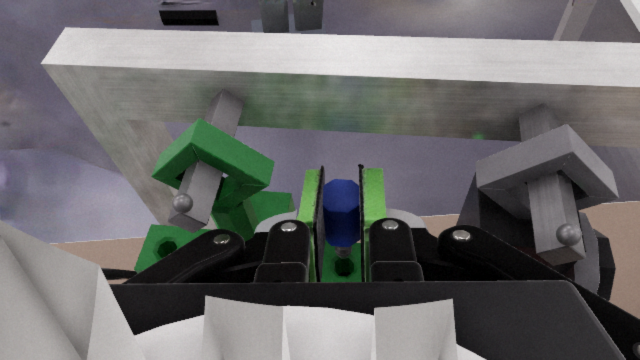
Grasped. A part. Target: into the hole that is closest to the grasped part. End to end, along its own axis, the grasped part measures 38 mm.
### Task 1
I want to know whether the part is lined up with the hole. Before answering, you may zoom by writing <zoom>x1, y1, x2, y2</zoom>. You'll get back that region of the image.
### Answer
<zoom>290, 190, 410, 310</zoom>
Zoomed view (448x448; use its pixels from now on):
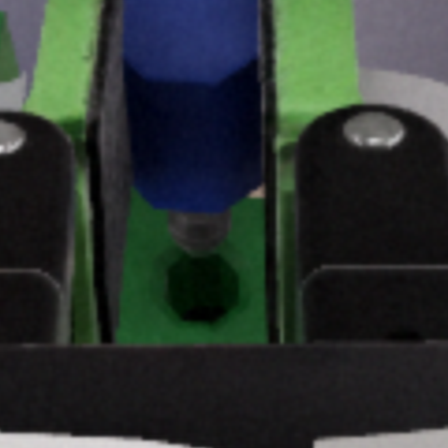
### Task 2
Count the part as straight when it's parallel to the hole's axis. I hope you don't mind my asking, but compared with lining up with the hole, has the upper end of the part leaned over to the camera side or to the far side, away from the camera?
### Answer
Far side
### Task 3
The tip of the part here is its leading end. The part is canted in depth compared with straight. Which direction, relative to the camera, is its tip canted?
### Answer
Toward the camera
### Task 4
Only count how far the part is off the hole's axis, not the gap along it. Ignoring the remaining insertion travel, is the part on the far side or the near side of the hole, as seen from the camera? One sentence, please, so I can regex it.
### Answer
It is on the near side.
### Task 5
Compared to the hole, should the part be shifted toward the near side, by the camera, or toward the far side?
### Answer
Toward the far side, 2.8 mm.
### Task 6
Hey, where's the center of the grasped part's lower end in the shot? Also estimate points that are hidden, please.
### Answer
[200, 244]
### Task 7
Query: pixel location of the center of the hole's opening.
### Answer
[201, 281]
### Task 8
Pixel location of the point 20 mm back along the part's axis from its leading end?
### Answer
[195, 133]
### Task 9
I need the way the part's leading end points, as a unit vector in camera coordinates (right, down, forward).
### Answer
[0.06, 0.68, 0.73]
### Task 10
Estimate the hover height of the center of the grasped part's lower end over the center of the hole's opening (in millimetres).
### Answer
16.4
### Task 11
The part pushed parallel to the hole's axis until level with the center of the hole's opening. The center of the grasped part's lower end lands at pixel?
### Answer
[204, 303]
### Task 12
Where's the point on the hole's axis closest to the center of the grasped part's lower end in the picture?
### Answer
[196, 221]
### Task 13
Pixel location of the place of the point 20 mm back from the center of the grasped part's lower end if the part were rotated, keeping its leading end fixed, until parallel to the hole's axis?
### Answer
[193, 159]
